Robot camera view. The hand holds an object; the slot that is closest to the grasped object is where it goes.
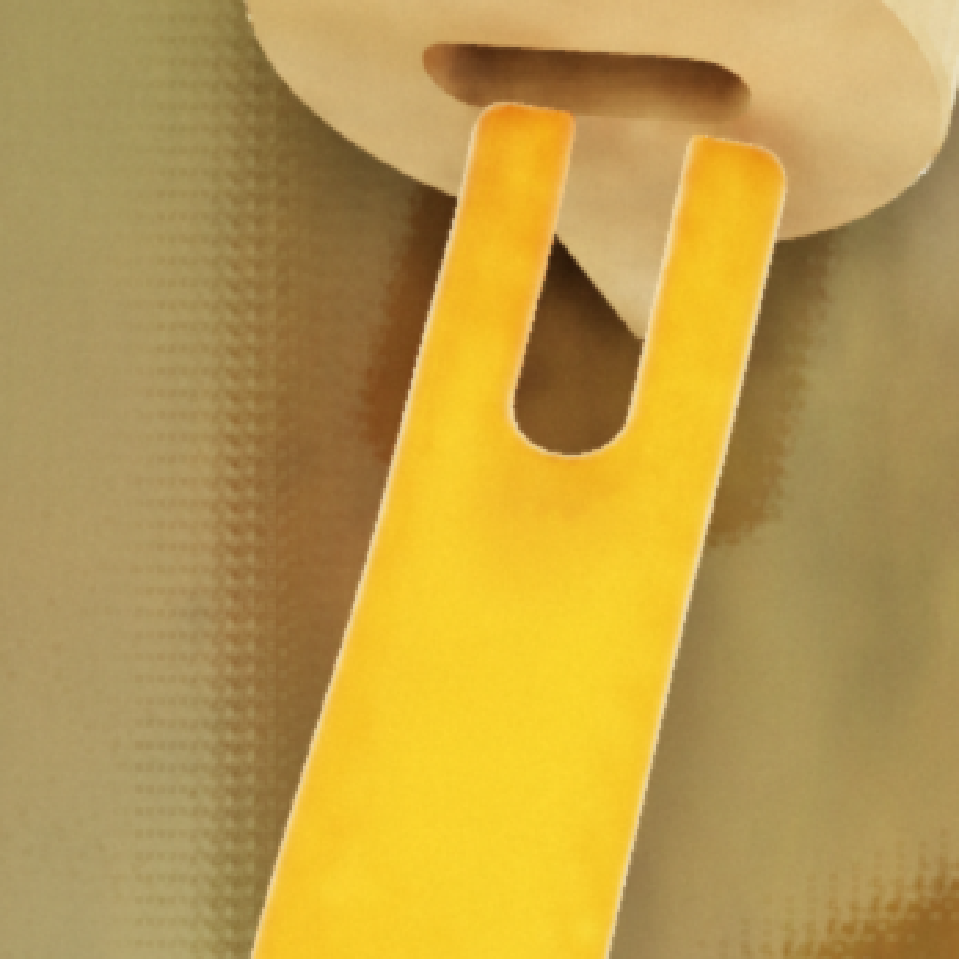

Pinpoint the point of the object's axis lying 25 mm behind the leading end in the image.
(554, 467)
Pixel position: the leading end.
(634, 135)
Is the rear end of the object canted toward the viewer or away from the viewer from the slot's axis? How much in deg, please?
9 degrees toward
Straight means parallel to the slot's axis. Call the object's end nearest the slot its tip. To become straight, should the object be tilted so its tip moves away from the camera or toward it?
It should be tilted so its tip moves toward the camera.
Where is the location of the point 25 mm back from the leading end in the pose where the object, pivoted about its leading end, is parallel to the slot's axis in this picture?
(545, 490)
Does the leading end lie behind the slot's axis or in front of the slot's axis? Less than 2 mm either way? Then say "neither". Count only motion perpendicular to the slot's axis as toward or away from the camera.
neither
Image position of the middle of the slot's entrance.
(584, 84)
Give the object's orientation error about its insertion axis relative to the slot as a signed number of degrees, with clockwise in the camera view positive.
14°
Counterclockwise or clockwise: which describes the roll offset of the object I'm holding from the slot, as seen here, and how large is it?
Clockwise, 14°.
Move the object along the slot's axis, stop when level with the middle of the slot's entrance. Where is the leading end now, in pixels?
(643, 98)
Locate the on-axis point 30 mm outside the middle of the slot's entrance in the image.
(476, 508)
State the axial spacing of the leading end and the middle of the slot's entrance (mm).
2.7
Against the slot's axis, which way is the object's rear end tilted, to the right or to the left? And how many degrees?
0 degrees
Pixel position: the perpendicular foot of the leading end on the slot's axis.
(575, 121)
